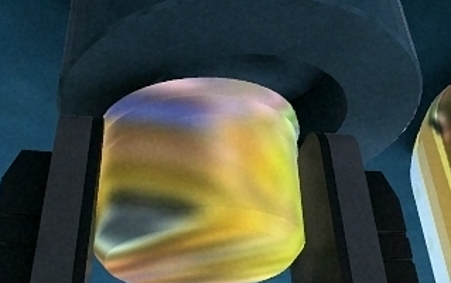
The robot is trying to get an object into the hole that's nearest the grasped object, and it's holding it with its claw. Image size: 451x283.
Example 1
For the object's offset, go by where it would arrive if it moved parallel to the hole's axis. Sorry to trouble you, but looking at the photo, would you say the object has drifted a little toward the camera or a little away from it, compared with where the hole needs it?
toward
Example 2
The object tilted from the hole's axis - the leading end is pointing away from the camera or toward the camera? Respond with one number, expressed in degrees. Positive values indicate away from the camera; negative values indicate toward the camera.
-1
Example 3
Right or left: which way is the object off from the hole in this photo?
It's off to the left.
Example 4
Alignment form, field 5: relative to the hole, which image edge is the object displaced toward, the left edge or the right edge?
Left edge
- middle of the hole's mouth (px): (238, 120)
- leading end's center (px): (198, 132)
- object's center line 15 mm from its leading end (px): (200, 211)
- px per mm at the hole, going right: 5.4
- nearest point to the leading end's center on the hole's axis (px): (240, 138)
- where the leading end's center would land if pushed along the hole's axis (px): (198, 114)
